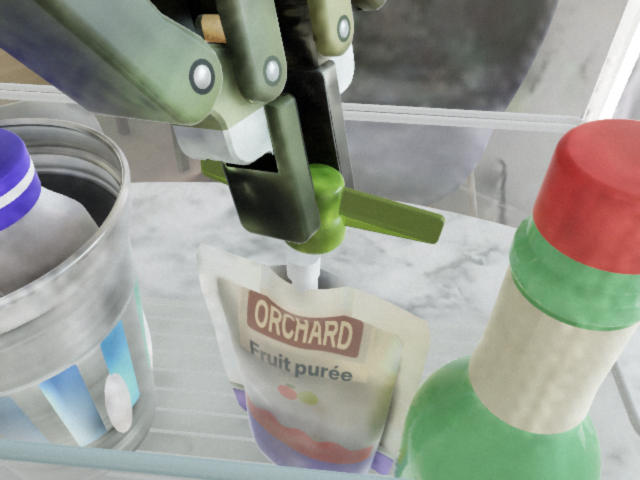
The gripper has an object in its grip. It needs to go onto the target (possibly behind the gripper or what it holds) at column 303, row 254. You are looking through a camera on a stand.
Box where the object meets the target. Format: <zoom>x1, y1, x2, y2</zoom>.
<zoom>250, 150, 390, 290</zoom>
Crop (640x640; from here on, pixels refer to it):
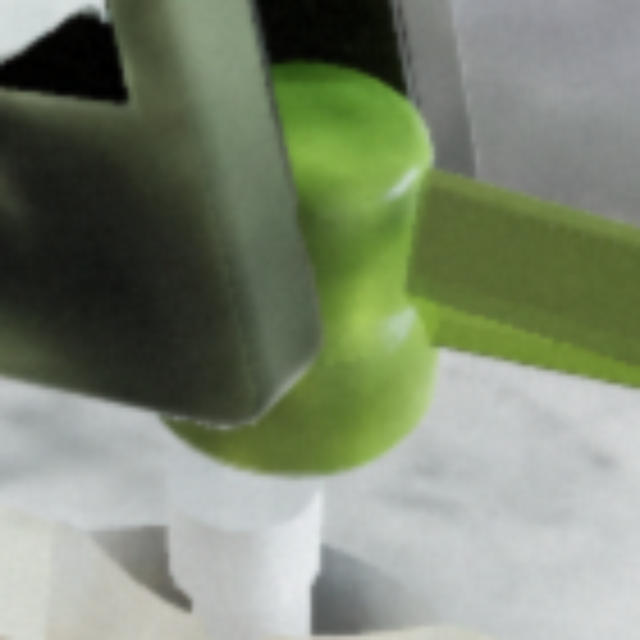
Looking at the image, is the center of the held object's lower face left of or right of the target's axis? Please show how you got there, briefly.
Bottom at (281, 392), target at (244, 476)
Gap along the axis ≈ 7.9 mm
Pushed straight on, it lands at (281, 486)
Its miss has a component of 37.1 px right
Scale that way ≈ 15.94 px/mm
Offset = 37.1 / 15.94 = 2.3 mm
Answer: right
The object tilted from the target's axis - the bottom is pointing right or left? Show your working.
Bottom at (281, 392)
20 mm back along its center line: (312, 132)
If it were straight, that would be at (283, 119)
The difference has a component of 28.4 px right
At about 18.26 px/mm, that's 28.4 / 18.26 = 1.6 mm
Its top leans asin(1.6 / 20) = 5° that way, so its bottom points left
Answer: left
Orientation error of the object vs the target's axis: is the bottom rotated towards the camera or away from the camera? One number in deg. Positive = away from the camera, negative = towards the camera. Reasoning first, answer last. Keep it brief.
Bottom at (281, 392)
20 mm back along its center line: (312, 132)
If it were straight, that would be at (283, 119)
The difference has a component of 11.7 px towards the camera
At about 10.63 px/mm, that's 11.7 / 10.63 = 1.1 mm
Its top leans asin(1.1 / 20) = 3° that way, so its bottom points away from the camera
Answer: 3
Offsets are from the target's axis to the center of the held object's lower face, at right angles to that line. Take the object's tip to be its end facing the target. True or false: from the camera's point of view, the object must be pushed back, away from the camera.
True
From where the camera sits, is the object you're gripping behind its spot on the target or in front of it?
In front
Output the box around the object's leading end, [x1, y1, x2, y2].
[140, 296, 422, 496]
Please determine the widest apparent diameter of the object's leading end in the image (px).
282 px
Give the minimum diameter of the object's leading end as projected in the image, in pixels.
197 px
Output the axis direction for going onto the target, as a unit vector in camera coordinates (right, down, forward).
[-0.02, 0.74, 0.67]
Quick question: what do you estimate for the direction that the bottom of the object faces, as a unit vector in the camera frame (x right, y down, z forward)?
[-0.09, 0.70, 0.71]
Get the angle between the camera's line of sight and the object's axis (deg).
45 deg
